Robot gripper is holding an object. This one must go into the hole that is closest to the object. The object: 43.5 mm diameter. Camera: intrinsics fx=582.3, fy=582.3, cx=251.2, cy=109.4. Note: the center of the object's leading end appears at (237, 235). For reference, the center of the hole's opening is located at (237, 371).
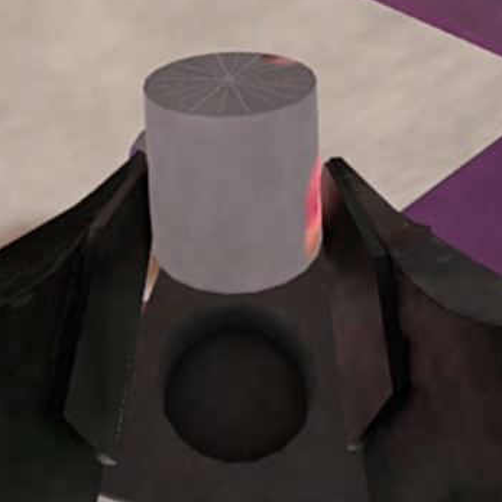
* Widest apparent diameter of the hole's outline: 168 px
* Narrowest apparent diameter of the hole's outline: 160 px
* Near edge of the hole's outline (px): (232, 463)
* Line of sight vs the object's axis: 54°
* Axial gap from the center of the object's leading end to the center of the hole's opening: 54.2 mm
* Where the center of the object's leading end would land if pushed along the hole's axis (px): (232, 321)
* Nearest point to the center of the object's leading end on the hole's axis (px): (244, 293)
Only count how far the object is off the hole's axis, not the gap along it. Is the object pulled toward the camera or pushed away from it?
pushed
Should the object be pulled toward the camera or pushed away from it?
pulled
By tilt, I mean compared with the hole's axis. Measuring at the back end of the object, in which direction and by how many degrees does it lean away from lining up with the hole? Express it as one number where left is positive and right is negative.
+5°
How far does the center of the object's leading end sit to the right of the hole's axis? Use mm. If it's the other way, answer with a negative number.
-2.7
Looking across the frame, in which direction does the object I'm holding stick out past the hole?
To the left.
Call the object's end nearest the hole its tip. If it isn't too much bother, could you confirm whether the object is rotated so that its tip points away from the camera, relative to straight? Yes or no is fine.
No
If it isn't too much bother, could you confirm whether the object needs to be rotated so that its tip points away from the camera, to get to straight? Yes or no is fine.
Yes
